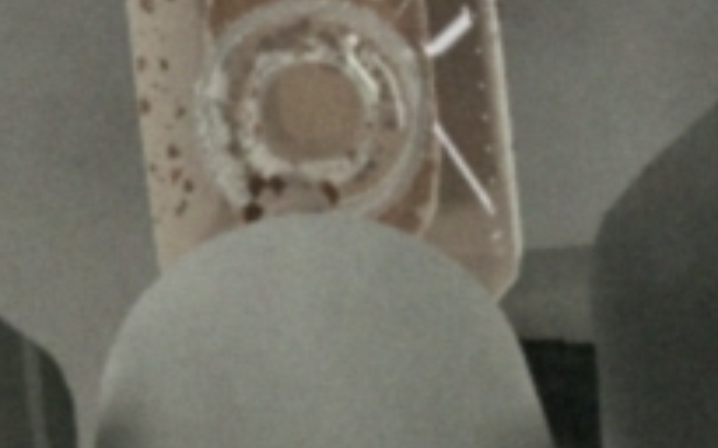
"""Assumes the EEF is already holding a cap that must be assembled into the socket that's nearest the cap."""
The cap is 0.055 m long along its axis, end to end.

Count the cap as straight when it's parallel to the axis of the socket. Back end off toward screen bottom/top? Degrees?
Toward screen bottom, 9°
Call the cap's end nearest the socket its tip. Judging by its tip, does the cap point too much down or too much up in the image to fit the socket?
up
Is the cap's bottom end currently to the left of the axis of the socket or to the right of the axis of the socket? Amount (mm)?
Right, 0.5 mm
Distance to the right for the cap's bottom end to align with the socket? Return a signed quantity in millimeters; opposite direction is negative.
-0.5
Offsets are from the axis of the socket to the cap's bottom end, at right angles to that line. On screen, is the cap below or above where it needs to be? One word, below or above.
below
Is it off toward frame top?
No
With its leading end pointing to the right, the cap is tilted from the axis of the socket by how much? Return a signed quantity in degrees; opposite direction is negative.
-6
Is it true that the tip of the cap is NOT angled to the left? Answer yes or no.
no
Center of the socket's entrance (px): [305, 123]
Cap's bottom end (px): [288, 209]
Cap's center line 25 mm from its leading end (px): [313, 428]
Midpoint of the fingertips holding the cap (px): [293, 3]
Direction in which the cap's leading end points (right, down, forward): [0.04, -0.19, 0.98]
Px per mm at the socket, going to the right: 20.2
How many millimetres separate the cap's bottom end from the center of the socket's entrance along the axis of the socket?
Unclear when looking along the axis: probably 7 to 22 mm. A look from the side would help.
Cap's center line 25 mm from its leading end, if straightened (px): [232, 315]
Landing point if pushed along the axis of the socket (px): [315, 158]
